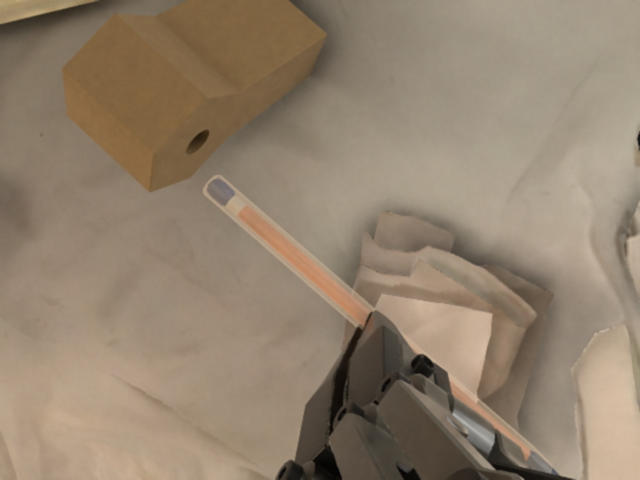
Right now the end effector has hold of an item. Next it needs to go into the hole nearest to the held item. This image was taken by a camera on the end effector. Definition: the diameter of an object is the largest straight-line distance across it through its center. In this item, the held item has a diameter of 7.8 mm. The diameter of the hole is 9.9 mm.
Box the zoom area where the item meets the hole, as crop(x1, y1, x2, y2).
crop(140, 110, 320, 290)
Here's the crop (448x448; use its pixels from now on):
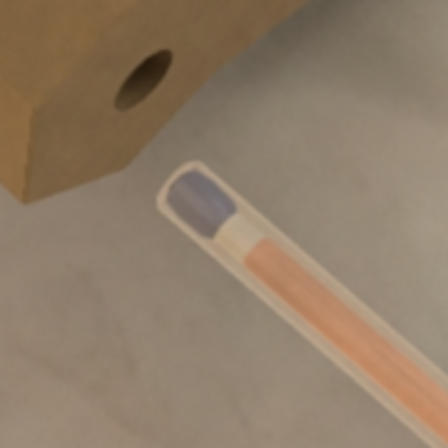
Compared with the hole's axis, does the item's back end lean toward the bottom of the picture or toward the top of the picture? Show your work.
Leading end at [175, 181]
30 mm back along its center line: [358, 340]
If it were straight, that would be at [353, 345]
The difference has a component of 7.0 px toward the top of the picture
At about 8.22 px/mm, that's 7.0 / 8.22 = 0.9 mm
Its back end leans asin(0.9 / 30) = 2° that way, so its leading end points toward the bottom of the picture
Answer: Up
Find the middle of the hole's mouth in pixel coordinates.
[143, 80]
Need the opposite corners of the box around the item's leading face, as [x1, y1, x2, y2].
[153, 157, 197, 206]
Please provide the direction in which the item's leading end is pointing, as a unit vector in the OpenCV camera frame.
[-0.76, -0.65, 0.06]
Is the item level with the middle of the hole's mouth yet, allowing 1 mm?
No
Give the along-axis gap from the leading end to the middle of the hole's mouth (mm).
11.1 mm
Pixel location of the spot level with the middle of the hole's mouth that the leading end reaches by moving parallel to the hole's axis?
[110, 122]
